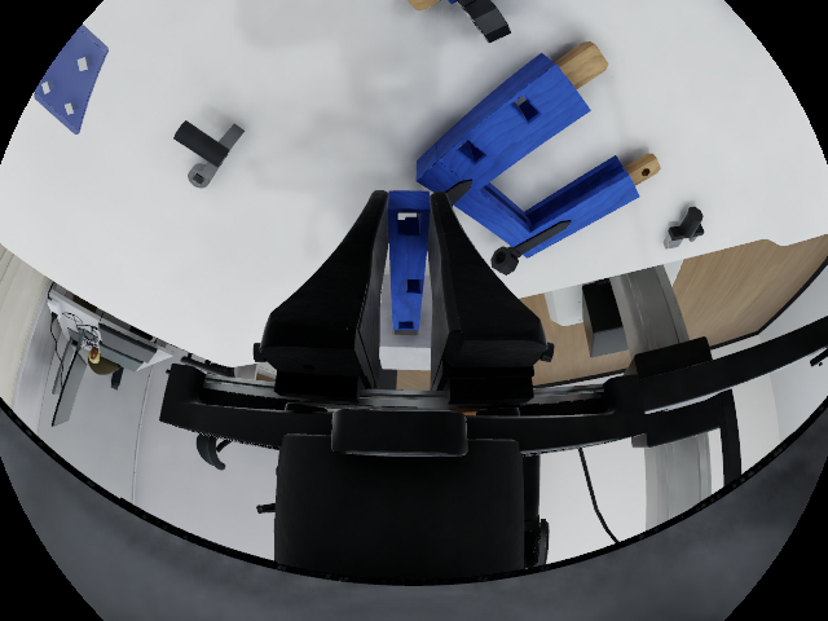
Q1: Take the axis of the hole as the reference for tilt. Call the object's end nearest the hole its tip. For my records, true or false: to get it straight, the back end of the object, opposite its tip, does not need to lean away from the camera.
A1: True

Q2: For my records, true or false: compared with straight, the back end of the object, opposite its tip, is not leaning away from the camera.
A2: False

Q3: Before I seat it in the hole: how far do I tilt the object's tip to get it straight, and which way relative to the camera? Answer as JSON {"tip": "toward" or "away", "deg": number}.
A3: {"tip": "away", "deg": 5}
